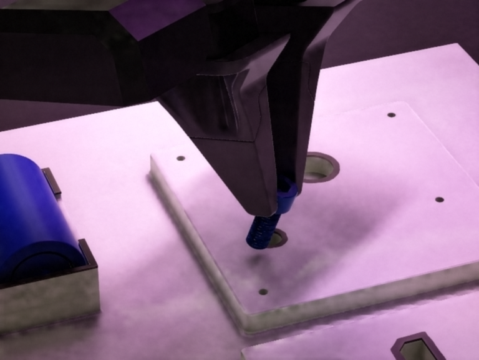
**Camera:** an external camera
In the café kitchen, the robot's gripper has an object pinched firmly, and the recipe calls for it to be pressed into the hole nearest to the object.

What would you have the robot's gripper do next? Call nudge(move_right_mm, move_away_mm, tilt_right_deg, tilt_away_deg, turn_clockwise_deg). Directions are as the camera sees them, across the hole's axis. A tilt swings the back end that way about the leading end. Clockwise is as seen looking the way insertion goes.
nudge(4.8, 9.1, -17, 6, 0)

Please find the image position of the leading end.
[256, 242]

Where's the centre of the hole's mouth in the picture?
[269, 237]

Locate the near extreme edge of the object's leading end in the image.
[256, 250]

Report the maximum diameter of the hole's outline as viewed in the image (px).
24

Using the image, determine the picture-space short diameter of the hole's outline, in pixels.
14

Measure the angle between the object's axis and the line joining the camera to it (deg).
50

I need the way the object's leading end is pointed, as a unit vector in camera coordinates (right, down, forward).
[-0.29, 0.73, 0.62]

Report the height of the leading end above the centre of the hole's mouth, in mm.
5

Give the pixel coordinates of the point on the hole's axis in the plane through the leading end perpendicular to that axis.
[270, 227]

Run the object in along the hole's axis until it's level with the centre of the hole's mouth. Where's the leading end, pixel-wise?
[256, 252]
